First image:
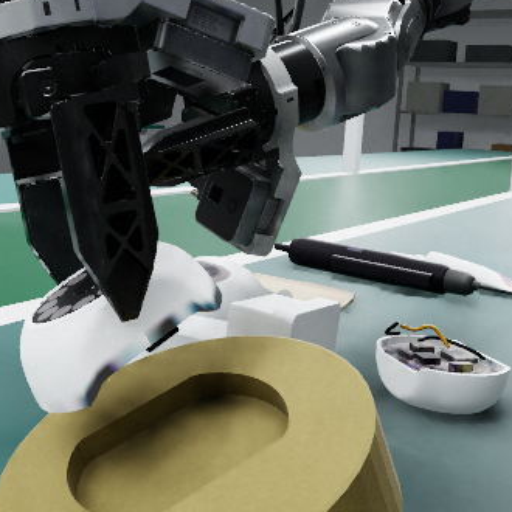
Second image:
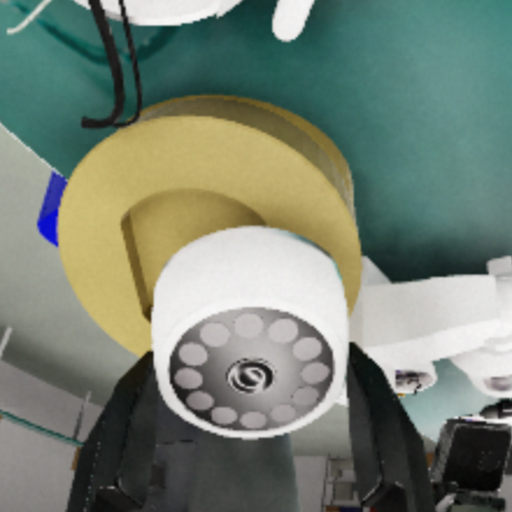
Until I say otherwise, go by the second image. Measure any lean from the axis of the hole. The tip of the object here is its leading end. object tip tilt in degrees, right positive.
-6
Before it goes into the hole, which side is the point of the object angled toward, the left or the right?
It's angled toward the left.
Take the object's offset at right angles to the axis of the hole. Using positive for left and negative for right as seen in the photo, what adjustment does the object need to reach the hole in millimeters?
+27.4 mm
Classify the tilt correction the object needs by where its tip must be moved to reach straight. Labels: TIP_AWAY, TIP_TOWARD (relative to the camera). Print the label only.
TIP_TOWARD
